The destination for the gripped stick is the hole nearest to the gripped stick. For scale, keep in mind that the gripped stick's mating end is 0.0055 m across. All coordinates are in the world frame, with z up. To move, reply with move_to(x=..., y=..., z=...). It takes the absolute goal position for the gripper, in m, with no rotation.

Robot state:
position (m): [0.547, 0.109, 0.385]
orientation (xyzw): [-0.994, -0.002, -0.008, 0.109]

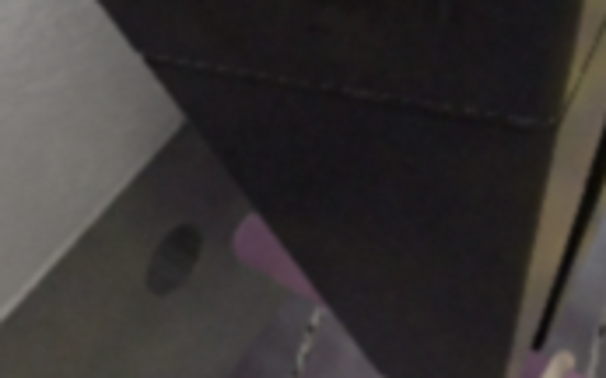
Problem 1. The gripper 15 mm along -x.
move_to(x=0.532, y=0.109, z=0.385)
